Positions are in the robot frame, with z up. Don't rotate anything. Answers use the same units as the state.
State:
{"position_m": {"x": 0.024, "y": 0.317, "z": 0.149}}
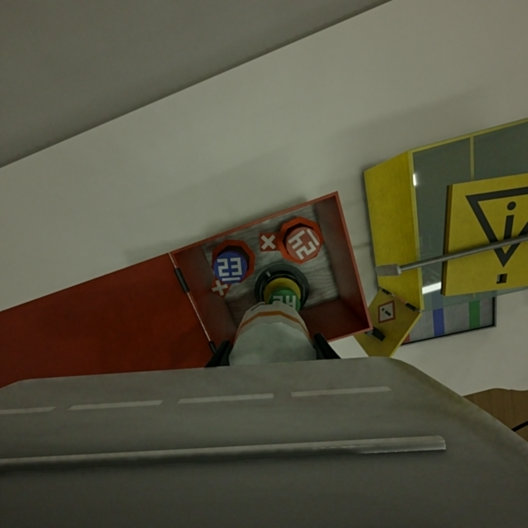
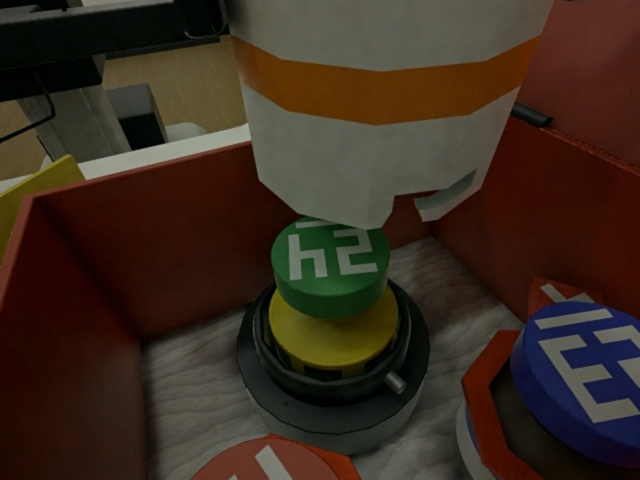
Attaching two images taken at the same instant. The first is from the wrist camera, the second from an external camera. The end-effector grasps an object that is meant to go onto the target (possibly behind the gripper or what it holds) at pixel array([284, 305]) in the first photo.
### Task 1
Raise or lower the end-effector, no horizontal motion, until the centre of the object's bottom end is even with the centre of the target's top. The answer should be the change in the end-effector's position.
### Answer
{"x": 0.000, "y": 0.000, "z": -0.019}
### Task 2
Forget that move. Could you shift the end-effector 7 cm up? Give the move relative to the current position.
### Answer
{"x": 0.000, "y": 0.000, "z": 0.070}
